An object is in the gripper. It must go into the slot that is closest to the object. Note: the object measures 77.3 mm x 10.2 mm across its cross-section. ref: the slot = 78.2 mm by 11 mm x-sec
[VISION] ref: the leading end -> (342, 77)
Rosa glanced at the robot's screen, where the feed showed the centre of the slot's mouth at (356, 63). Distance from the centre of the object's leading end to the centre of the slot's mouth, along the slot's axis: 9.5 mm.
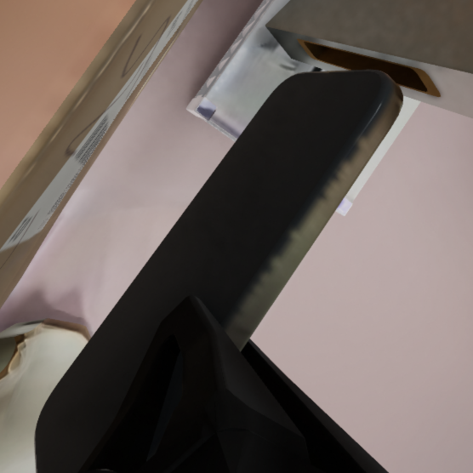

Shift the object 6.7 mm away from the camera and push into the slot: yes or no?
No. Swing the object's rear end 8.7 degrees left and 5.5 degrees away from the camera, pivoting on its leading end. Twist it 5.8 degrees clockwise, as seen from its rear end. Then make that move, and slide it straight in.
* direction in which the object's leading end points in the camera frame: [0.57, -0.80, 0.19]
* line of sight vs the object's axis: 69.3 degrees
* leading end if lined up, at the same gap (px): (339, 80)
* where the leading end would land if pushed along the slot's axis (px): (360, 59)
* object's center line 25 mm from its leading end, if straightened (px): (295, 125)
